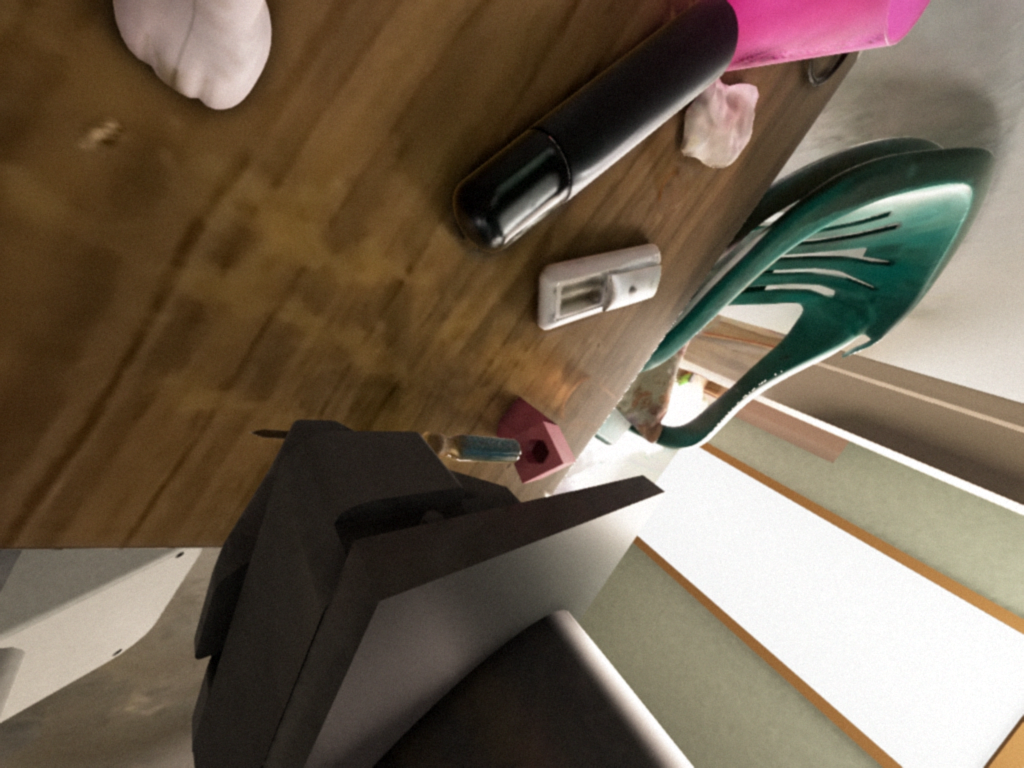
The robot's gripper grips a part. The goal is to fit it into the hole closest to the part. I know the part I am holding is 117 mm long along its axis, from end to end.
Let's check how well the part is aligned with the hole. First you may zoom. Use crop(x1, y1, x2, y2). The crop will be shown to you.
crop(440, 390, 600, 550)
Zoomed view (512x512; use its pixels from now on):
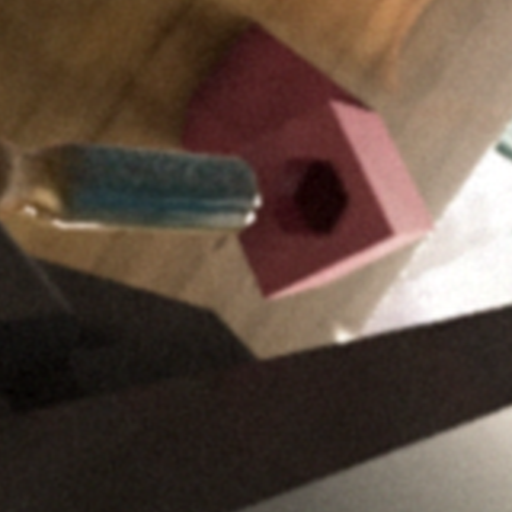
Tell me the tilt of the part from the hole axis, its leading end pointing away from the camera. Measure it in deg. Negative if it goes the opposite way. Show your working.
If it were straight, the part would be seen about 21° from end-on
It's seen about 48° from end-on
Its back end leans 48 - 21 = 27° away from the camera, so its leading end points toward the camera
Answer: -27
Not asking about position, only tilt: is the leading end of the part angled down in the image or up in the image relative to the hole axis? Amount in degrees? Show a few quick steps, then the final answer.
Leading end at (242, 195)
30 mm back along its center line: (98, 186)
If it were straight, that would be at (169, 196)
The difference has a component of 11.1 px up in the image
At about 6.81 px/mm, that's 11.1 / 6.81 = 1.6 mm
Its back end leans asin(1.6 / 30) = 3° that way, so its leading end points down in the image
Answer: 3 degrees down
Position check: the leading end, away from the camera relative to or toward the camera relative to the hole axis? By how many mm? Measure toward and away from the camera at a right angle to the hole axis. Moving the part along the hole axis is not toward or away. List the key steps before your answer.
Leading end at (242, 195), hole at (306, 197)
Gap along the axis ≈ 17.7 mm
Pushed straight in, it lands at (275, 195)
Its miss has a component of 31.1 px away from the camera
Scale that way ≈ 5.12 px/mm
Offset = 31.1 / 5.12 = 6.1 mm
Answer: 6.1 mm away
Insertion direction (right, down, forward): [0.36, 0.18, 0.91]
